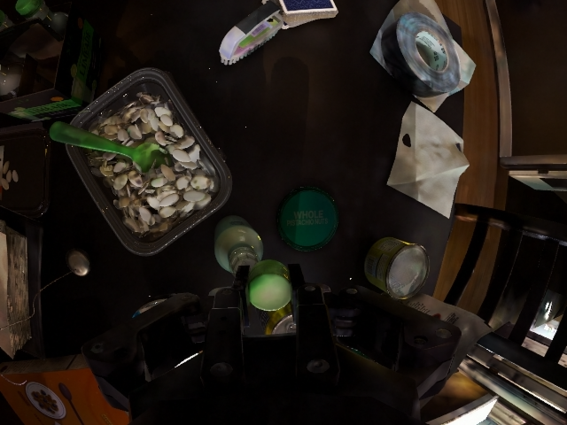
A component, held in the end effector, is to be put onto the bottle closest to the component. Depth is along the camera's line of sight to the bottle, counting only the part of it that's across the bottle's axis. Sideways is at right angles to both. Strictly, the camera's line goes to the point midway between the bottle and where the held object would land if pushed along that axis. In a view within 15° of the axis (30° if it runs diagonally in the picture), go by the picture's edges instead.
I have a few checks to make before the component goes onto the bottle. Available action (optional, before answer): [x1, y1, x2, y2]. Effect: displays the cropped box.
[220, 220, 330, 330]
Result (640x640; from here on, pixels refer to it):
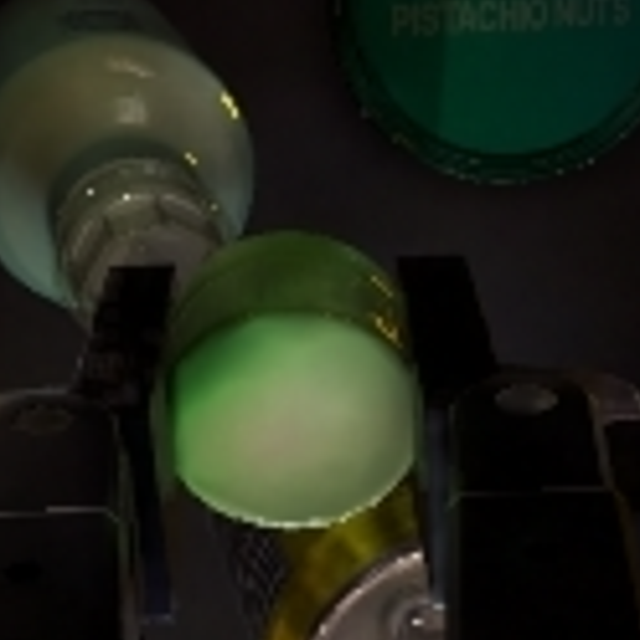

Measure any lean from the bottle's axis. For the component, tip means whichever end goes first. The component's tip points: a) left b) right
b

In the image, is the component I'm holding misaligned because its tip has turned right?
Yes

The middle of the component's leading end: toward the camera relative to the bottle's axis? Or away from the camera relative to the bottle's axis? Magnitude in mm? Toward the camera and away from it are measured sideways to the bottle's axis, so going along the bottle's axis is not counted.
3 mm toward

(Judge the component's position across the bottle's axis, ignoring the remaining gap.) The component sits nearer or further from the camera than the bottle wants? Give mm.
Nearer, 3 mm.
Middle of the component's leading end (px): [288, 341]
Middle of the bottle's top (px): [161, 300]
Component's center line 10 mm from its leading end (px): [290, 385]
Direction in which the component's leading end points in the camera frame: [-0.07, -0.21, 0.97]
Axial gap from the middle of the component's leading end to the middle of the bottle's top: 36 mm
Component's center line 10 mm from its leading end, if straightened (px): [308, 374]
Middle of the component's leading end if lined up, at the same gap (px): [204, 407]
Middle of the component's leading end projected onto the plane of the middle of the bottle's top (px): [231, 245]
